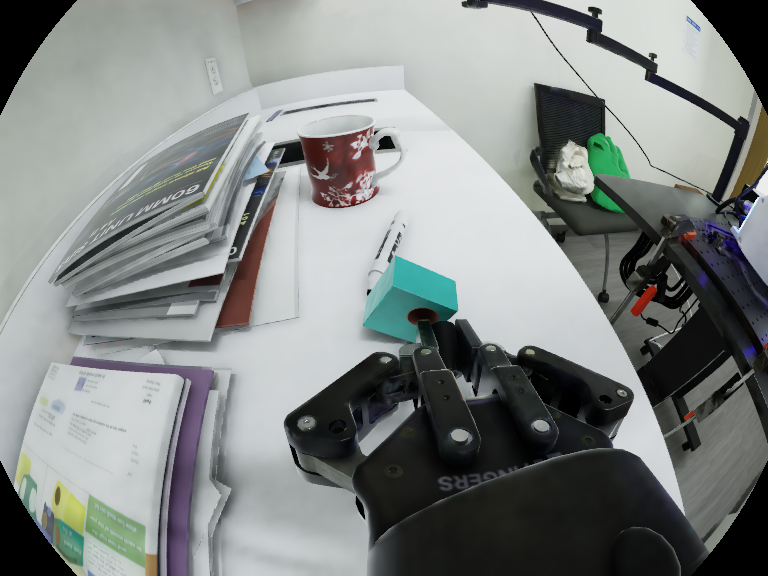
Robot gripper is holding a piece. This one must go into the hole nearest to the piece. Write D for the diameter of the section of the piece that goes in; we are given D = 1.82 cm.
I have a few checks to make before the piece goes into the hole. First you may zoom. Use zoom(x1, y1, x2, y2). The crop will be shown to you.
zoom(390, 280, 490, 380)
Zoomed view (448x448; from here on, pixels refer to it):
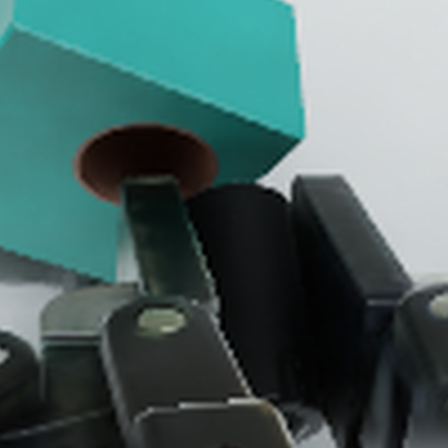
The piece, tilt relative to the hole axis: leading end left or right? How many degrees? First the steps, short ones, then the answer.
Leading end at (231, 212)
20 mm back along its center line: (247, 344)
If it were straight, that would be at (235, 339)
The difference has a component of 13.0 px right
At about 7.7 px/mm, that's 13.0 / 7.7 = 1.7 mm
Its tail end leans asin(1.7 / 20) = 5° that way, so its leading end points left
=> Left, 5°
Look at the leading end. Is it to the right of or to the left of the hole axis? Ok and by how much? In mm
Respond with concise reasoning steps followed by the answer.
Leading end at (231, 212), hole at (145, 167)
Gap along the axis ≈ 6.1 mm
Pushed straight in, it lands at (229, 176)
Its miss has a component of 83.9 px right
Scale that way ≈ 7.14 px/mm
Offset = 83.9 / 7.14 = 11.8 mm
=> Right, 11.8 mm
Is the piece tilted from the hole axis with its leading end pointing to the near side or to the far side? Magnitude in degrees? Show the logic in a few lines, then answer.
If it were straight, the piece would be seen about 55° from end-on
It's seen about 60° from end-on
Its tail end leans 60 - 55 = 5° to the far side, so its leading end points to the near side
=> Near side, 5°
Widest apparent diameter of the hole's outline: 134 px
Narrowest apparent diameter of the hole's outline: 80 px
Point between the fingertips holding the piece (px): (228, 242)
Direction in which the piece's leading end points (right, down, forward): [-0.01, -0.78, 0.62]
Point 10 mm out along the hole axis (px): (145, 226)
